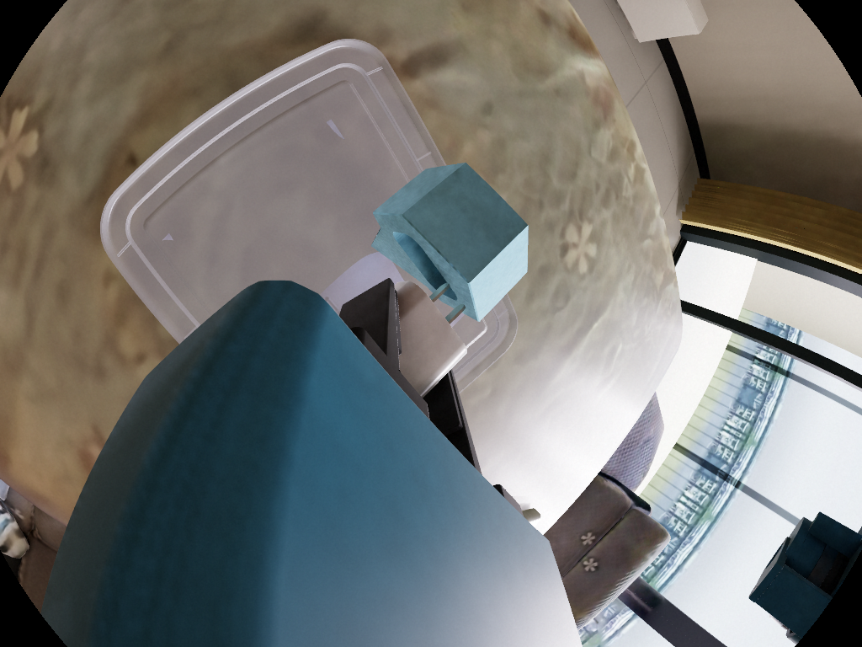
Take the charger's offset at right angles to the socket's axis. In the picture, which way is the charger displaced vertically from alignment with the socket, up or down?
Down
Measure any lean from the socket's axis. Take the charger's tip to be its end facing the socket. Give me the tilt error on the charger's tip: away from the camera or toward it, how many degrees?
Away from the camera, 8°
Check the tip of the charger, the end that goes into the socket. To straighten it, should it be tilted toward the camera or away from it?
Toward the camera
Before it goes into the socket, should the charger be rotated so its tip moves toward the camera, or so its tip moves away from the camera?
It should be rotated so its tip moves toward the camera.
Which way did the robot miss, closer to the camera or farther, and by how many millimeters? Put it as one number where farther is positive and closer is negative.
-11.5 mm
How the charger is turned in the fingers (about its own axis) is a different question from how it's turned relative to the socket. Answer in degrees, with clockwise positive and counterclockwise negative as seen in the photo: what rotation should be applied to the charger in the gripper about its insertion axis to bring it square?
+12°
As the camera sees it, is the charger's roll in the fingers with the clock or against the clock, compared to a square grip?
against the clock
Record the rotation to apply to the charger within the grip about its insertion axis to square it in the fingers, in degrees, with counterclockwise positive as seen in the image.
-12°
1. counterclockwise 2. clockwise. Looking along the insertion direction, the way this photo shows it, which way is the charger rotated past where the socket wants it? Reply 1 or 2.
1
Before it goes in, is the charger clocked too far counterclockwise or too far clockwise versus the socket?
counterclockwise
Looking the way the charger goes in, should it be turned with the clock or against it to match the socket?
With it
